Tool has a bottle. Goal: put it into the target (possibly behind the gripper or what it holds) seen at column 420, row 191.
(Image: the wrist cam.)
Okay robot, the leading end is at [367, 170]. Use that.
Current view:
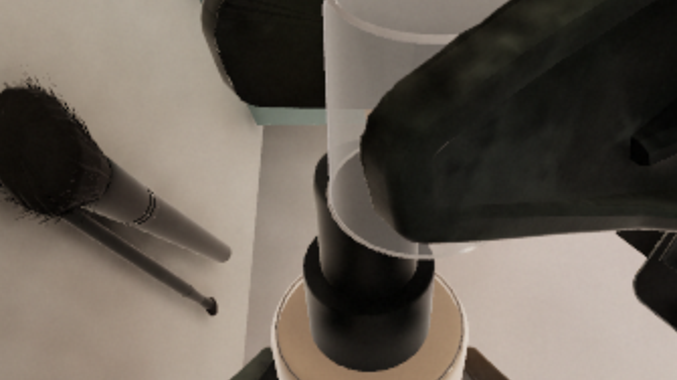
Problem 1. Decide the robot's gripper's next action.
Tilt the bottle's rear end 2 degrees toward the camera, pivoting on its leading end. Move the bottle 7.1 mm right and 14.2 mm toward the camera. Then guide it straight in.
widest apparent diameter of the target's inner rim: 176 px
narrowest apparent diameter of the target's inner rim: 116 px
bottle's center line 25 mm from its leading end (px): [369, 278]
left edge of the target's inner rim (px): [331, 190]
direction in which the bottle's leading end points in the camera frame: [0.02, -0.68, -0.73]
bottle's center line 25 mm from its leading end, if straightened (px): [369, 282]
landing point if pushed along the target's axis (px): [366, 122]
